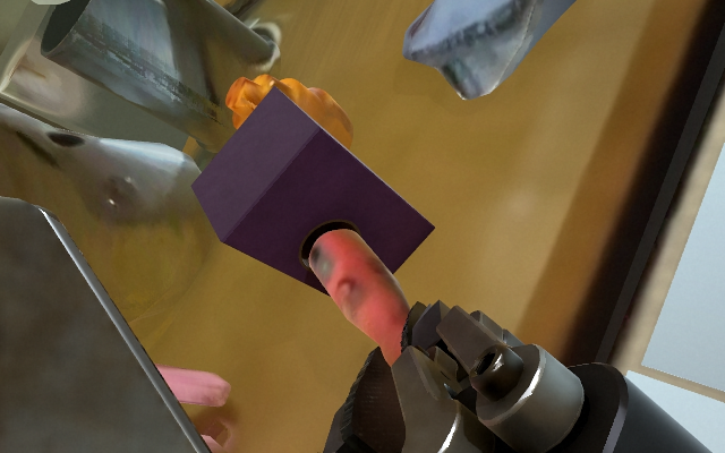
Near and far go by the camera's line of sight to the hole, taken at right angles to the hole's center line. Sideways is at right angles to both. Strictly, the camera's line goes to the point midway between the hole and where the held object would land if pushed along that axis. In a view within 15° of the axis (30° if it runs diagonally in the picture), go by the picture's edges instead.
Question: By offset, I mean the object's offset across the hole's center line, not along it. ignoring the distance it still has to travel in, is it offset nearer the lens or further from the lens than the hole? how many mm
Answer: nearer the lens, 3.7 mm
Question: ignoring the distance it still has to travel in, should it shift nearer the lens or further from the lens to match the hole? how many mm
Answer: further from the lens, 3.7 mm
